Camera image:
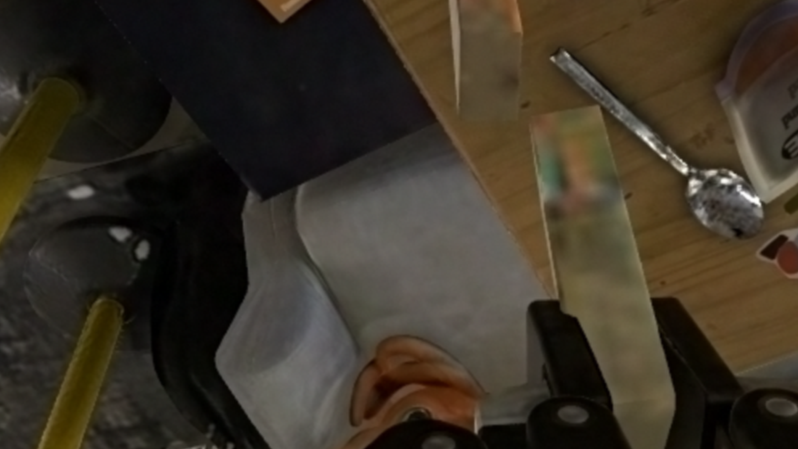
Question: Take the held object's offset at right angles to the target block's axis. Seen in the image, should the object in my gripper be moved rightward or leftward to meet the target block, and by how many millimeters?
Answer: Leftward, 15 mm
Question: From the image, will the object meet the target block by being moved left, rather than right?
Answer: Yes
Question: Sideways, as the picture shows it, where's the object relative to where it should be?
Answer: Too far right
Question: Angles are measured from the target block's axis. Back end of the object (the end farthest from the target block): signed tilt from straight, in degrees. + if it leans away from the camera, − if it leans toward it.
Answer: 4°
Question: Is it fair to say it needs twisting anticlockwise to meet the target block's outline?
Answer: No
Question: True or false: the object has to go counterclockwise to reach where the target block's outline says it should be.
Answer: False.
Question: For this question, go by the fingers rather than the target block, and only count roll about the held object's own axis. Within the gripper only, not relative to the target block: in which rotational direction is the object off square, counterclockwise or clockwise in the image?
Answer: Counterclockwise
